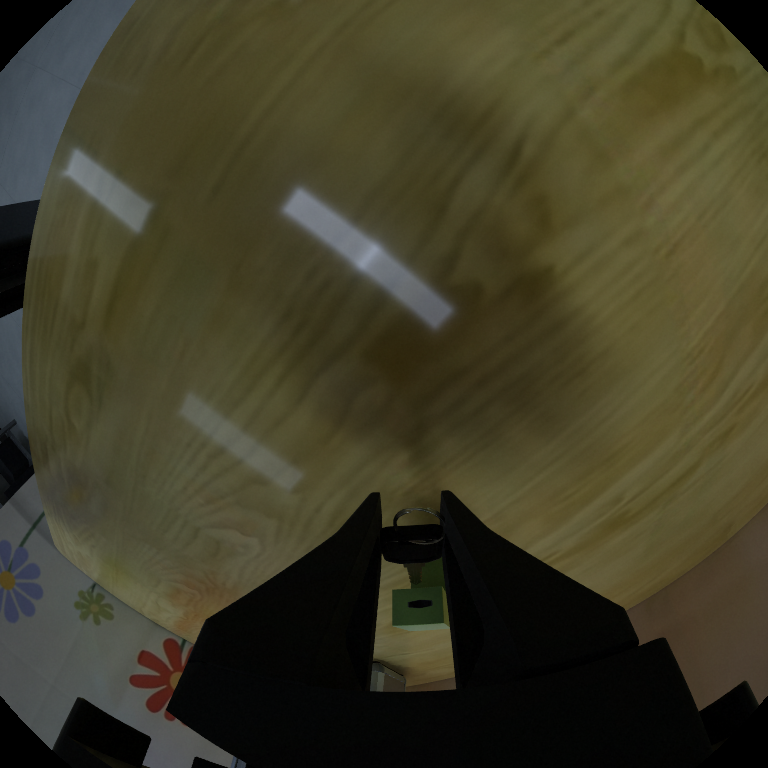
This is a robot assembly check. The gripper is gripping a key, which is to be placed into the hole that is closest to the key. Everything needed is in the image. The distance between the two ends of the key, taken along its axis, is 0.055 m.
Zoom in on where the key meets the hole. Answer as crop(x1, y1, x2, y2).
crop(360, 530, 460, 630)
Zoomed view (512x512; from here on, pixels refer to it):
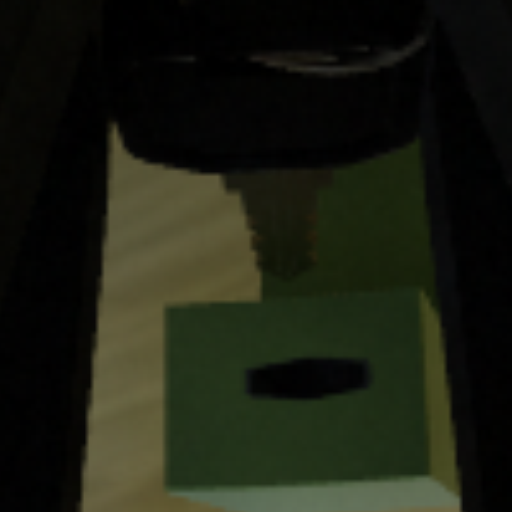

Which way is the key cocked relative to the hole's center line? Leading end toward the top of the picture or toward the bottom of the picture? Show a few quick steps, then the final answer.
Leading end at [287, 273]
30 mm back along its center line: [271, 108]
If it were straight, that would be at [215, 192]
The difference has a component of 81.7 px toward the top of the picture
At about 13.94 px/mm, that's 81.7 / 13.94 = 5.9 mm
Its back end leans asin(5.9 / 30) = 11° that way, so its leading end points toward the bottom of the picture
So: Down

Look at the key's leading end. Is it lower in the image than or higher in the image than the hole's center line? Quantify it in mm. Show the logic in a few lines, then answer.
Leading end at [287, 273], hole at [307, 378]
Gap along the axis ≈ 2.7 mm
Pushed straight in, it lands at [292, 278]
Its miss has a component of 100.8 px toward the top of the picture
Scale that way ≈ 11.44 px/mm
Offset = 100.8 / 11.44 = 8.8 mm
So: Higher, 8.8 mm

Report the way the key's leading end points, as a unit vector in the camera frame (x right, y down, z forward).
[0.11, 0.83, 0.55]
